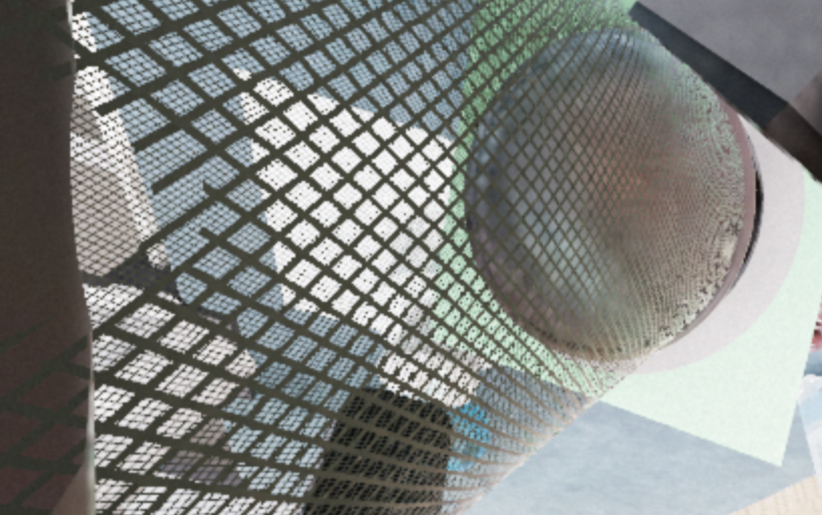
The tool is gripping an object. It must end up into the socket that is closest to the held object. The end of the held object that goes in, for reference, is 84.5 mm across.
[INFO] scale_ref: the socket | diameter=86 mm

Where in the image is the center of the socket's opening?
(612, 202)
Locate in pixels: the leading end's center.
(585, 199)
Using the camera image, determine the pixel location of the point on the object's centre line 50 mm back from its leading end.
(429, 194)
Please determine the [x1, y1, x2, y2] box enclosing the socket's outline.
[493, 59, 762, 341]
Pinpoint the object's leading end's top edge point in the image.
(595, 33)
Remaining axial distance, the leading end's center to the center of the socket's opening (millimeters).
20.9 mm
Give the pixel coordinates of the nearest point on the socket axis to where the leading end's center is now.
(588, 201)
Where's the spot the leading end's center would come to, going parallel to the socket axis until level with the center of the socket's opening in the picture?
(609, 200)
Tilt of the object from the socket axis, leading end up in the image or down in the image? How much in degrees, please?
up, 1 degree
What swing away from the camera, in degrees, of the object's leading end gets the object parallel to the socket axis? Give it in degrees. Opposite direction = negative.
10
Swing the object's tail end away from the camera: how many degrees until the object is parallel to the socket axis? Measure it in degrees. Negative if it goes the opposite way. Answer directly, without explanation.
-10
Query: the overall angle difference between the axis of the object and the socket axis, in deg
10 degrees
